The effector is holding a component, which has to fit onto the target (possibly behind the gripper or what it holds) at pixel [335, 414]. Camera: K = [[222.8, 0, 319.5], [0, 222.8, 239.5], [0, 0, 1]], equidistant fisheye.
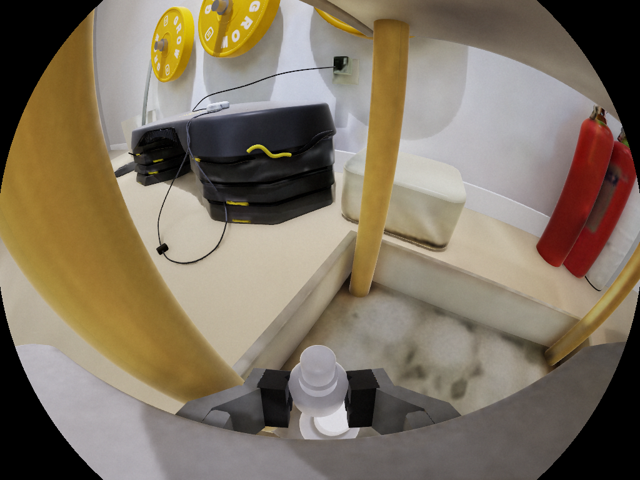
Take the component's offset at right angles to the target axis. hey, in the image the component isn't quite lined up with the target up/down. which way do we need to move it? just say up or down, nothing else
down
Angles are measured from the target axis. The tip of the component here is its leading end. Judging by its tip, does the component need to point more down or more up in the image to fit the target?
up
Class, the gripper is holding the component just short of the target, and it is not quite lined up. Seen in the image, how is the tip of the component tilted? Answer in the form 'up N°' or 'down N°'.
down 6°
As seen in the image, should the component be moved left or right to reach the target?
Right
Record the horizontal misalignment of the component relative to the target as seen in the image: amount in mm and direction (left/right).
6.9 mm left
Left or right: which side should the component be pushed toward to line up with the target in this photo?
right
